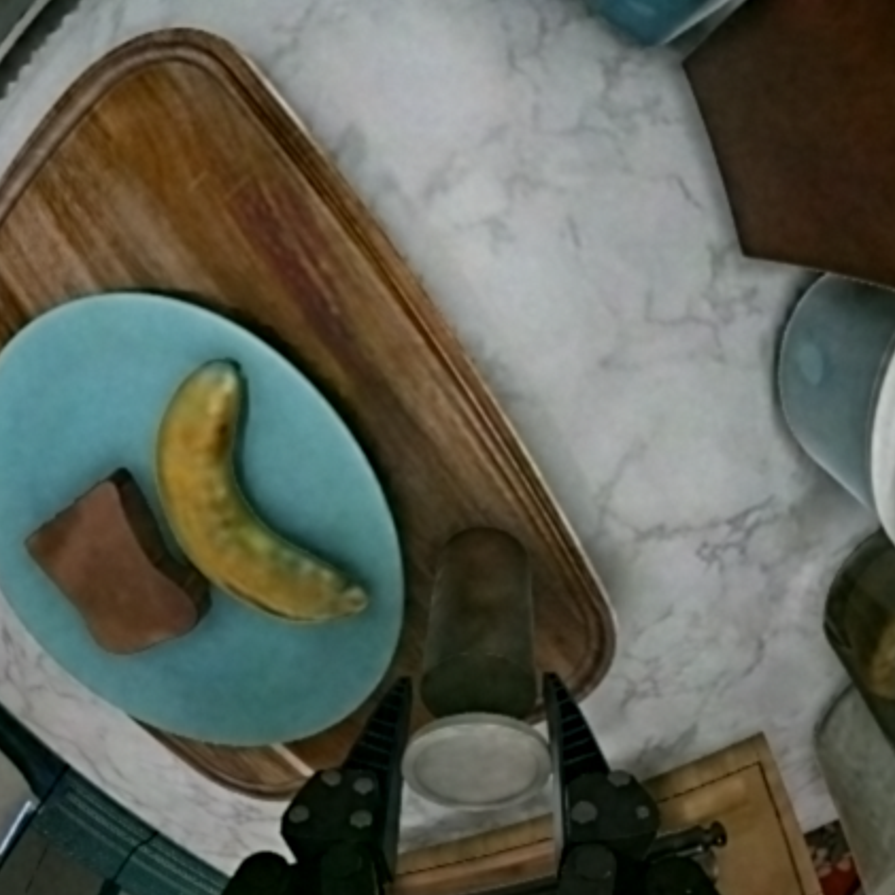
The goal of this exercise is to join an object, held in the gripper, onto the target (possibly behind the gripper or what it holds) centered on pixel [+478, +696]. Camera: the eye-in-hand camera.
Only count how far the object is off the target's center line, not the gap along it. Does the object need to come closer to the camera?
No.
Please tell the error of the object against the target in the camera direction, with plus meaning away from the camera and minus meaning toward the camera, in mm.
-4.6 mm
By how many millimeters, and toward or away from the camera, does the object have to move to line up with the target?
4.6 mm away from the camera.
